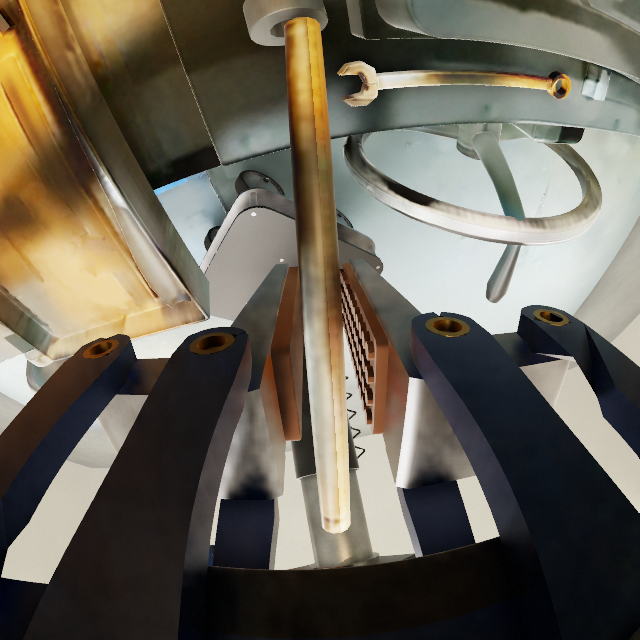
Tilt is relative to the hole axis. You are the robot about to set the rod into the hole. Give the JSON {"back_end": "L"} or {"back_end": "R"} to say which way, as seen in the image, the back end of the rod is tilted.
{"back_end": "L"}

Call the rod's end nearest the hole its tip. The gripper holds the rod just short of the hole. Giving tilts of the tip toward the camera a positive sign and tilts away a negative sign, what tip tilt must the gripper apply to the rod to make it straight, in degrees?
+11°

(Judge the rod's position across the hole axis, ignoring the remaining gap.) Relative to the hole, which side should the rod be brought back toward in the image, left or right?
Left

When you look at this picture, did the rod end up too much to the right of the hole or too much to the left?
right

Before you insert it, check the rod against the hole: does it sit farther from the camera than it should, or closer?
Closer

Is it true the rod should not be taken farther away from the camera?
No

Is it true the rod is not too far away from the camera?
Yes
